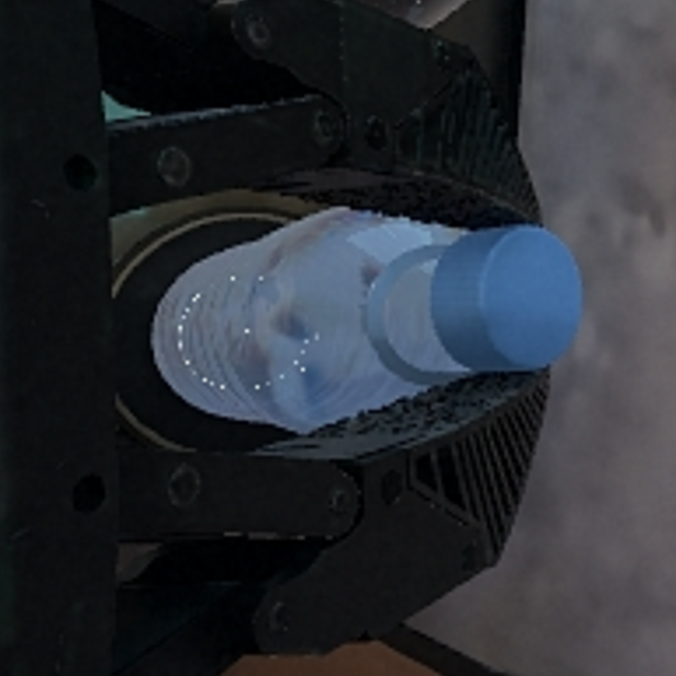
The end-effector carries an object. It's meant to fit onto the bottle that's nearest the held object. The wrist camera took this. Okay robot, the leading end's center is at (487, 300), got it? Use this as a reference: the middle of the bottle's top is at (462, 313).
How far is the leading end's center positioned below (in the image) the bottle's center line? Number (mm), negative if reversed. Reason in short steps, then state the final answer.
Leading end at (487, 300), bottle at (462, 313)
Gap along the axis ≈ 7.0 mm
Pushed straight on, it lands at (472, 302)
Its miss has a component of 9.8 px up in the image
Scale that way ≈ 4.59 px/mm
Offset = 9.8 / 4.59 = 2.1 mm
Answer: -2.1

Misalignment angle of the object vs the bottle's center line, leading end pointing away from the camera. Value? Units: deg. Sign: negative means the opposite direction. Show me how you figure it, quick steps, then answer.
Leading end at (487, 300)
10 mm back along its center line: (522, 297)
If it were straight, that would be at (510, 298)
The difference has a component of 13.5 px away from the camera
At about 4.49 px/mm, that's 13.5 / 4.49 = 3.0 mm
Its back end leans asin(3.0 / 10) = 17° that way, so its leading end points toward the camera
Answer: -17

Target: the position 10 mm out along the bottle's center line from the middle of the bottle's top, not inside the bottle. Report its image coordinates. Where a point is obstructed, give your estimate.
(483, 311)

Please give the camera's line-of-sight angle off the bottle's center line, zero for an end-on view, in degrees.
25

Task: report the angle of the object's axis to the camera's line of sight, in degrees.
44
